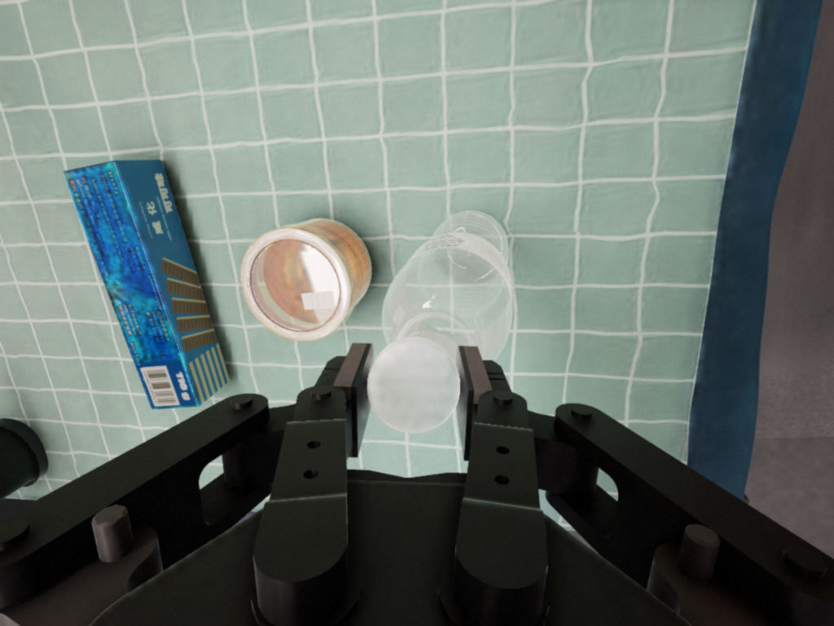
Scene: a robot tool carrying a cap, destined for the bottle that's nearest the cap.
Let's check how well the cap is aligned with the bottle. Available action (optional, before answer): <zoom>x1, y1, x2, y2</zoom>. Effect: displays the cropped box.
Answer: <zoom>360, 310, 510, 460</zoom>
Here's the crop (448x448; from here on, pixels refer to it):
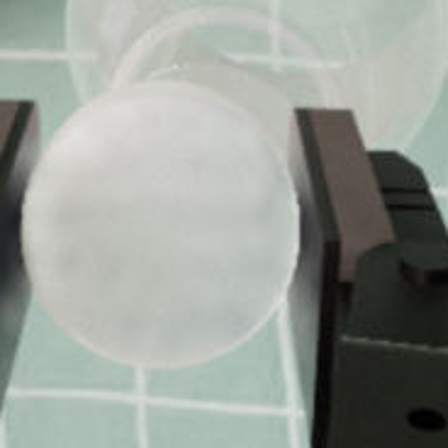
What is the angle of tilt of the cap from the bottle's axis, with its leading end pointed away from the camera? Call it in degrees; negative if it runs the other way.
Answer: 20
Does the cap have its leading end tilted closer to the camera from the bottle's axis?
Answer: no
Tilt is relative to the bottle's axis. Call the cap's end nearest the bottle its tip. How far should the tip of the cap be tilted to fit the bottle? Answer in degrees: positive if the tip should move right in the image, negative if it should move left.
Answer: +4°
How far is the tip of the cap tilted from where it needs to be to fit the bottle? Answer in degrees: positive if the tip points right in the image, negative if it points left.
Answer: -4°
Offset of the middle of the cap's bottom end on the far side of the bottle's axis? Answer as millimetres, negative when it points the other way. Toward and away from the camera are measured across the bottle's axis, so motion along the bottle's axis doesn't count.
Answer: 3.5
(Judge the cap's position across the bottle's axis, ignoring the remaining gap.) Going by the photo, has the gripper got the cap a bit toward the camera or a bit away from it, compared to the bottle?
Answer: A bit away from the camera, 3.5 mm.
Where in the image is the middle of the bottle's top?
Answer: [208, 164]
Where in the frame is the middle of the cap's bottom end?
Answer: [161, 209]
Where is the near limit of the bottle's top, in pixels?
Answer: [243, 70]
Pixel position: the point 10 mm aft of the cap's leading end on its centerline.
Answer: [160, 226]
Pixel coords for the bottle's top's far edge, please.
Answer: [175, 253]
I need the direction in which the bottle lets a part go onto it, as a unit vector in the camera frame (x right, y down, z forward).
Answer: [0.18, -0.33, 0.93]
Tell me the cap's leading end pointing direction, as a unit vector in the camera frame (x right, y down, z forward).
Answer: [0.00, -0.03, 1.00]
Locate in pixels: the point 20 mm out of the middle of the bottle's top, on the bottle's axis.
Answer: [179, 246]
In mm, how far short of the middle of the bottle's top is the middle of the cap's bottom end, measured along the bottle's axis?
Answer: 8.0 mm
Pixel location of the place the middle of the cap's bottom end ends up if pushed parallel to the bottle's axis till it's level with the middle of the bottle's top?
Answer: [173, 179]
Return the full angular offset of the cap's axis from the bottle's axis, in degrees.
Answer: 21
